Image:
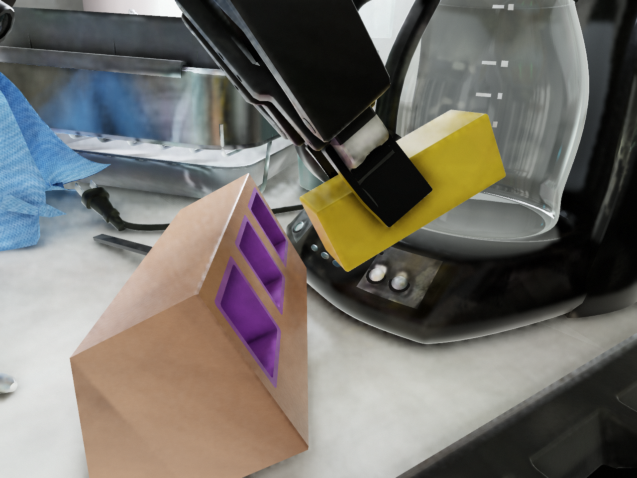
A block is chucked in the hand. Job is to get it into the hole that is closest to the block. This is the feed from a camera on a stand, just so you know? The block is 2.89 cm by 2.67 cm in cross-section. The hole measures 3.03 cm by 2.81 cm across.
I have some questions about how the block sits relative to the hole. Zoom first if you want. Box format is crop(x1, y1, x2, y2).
crop(210, 10, 600, 400)
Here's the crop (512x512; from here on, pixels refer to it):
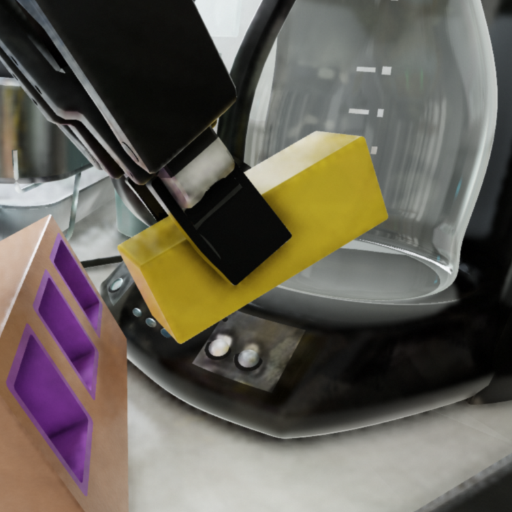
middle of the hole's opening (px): (69, 331)
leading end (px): (146, 294)
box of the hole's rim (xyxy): [37, 276, 95, 391]
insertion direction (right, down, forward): [-0.88, 0.44, 0.16]
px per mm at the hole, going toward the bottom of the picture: 3.2
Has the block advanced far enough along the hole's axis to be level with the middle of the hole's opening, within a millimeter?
no
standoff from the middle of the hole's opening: 26.8 mm
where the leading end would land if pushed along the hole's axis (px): (72, 331)
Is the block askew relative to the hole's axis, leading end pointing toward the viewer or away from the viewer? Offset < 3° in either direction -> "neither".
toward
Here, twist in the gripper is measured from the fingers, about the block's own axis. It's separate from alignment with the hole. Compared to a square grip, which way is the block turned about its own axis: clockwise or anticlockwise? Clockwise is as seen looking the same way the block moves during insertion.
anticlockwise
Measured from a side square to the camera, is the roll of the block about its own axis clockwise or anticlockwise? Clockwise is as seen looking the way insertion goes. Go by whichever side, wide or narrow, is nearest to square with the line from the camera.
anticlockwise
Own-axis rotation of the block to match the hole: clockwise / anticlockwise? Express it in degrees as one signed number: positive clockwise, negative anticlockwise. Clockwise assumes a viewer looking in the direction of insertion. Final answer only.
4
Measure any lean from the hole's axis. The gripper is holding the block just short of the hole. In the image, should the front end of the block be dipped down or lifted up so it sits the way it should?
up
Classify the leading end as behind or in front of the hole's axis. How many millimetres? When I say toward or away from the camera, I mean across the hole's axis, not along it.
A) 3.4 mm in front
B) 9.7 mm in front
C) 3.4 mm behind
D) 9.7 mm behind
C
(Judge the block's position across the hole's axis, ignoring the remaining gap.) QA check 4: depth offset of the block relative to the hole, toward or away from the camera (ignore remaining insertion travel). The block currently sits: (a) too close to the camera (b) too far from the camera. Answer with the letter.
b
